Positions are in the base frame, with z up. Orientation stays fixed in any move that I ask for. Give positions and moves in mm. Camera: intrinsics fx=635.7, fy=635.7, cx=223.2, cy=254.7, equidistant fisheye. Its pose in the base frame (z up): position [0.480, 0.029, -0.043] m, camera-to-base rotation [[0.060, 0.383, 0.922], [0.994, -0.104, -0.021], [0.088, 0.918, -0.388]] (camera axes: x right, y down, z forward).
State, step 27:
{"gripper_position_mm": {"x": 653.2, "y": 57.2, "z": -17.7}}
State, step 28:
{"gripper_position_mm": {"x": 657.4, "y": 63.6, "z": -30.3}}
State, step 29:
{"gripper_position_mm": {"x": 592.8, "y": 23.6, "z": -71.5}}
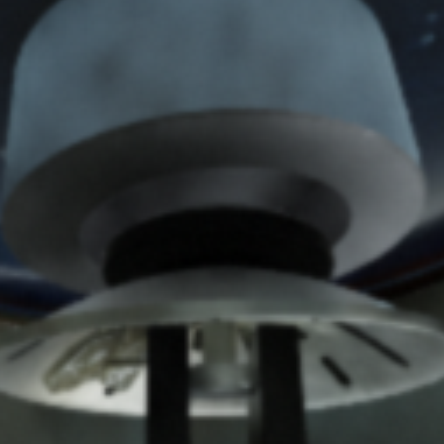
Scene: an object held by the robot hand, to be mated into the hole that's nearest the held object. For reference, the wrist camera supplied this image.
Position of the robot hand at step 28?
{"x": 657.4, "y": 63.6, "z": -30.3}

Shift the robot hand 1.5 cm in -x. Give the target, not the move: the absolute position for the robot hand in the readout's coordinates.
{"x": 577.8, "y": 23.6, "z": -71.5}
